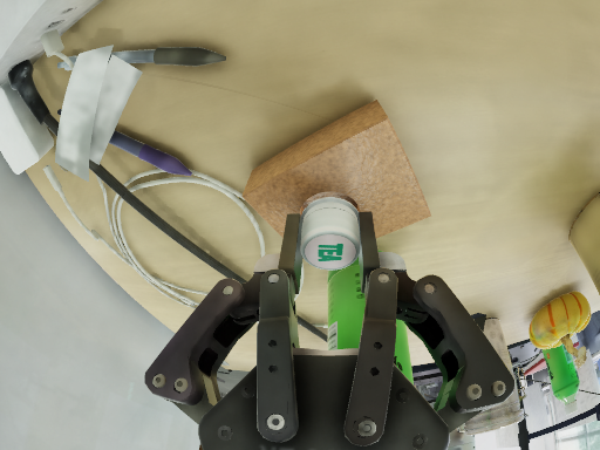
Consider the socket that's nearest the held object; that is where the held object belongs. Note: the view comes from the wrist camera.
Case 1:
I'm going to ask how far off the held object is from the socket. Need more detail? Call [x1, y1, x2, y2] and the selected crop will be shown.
[260, 150, 400, 290]
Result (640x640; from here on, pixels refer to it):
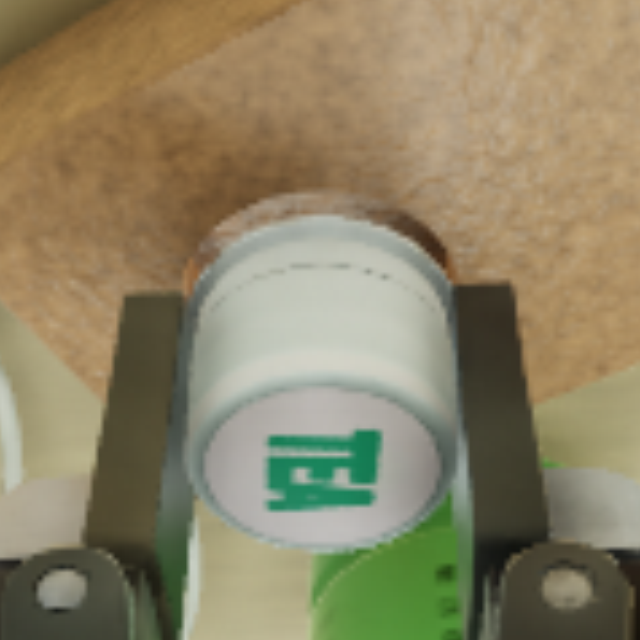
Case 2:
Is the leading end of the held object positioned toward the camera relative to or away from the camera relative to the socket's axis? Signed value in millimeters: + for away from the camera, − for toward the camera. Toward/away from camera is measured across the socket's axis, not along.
-10.8
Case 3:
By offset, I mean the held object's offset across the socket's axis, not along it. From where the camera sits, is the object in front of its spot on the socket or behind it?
in front
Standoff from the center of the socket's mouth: 16.0 mm
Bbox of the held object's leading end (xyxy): [187, 215, 458, 420]
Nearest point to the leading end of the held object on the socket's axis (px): [322, 388]
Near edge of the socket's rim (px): [319, 190]
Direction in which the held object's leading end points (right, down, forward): [0.08, -0.67, 0.73]
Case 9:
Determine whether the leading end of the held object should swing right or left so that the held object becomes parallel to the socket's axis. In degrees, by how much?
0 degrees
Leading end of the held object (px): [322, 325]
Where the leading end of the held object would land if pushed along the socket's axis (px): [321, 242]
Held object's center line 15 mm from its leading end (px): [322, 414]
